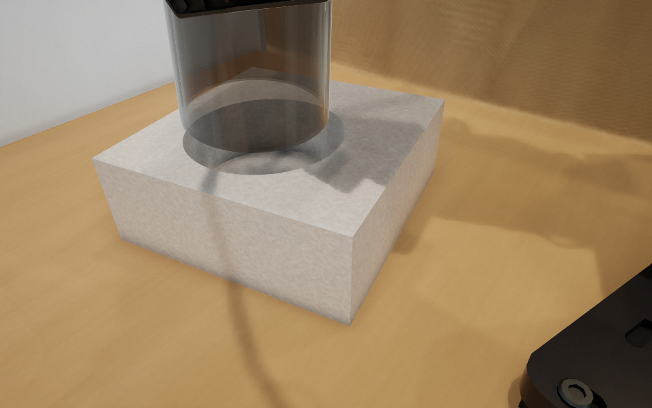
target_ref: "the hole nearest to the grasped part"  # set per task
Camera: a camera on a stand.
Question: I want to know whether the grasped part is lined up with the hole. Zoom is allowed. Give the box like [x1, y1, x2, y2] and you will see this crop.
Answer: [90, 0, 390, 300]
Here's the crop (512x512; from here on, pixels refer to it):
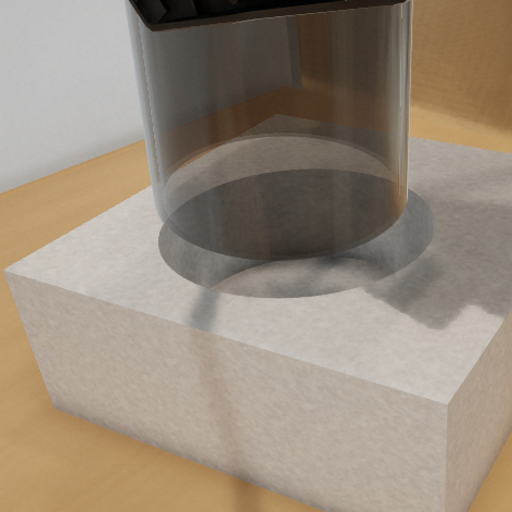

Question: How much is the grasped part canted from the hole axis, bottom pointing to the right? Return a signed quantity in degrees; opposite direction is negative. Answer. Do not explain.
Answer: -3

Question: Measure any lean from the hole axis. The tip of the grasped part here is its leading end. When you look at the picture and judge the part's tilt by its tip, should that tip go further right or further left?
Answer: The tip should go further right.

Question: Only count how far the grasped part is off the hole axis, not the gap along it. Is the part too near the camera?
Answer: No

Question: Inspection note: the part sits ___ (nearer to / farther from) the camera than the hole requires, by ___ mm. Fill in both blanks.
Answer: Farther from, 14.4 mm

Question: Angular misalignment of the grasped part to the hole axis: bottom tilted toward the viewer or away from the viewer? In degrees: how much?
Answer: 5° away

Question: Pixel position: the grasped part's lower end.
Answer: (283, 189)

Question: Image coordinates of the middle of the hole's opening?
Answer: (298, 224)

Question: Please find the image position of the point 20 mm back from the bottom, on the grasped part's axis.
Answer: (279, 124)

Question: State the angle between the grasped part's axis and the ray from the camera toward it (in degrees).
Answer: 60

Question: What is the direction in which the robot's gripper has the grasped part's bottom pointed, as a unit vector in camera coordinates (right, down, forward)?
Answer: [-0.05, 0.75, 0.66]

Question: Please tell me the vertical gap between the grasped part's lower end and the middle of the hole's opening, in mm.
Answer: 4.3
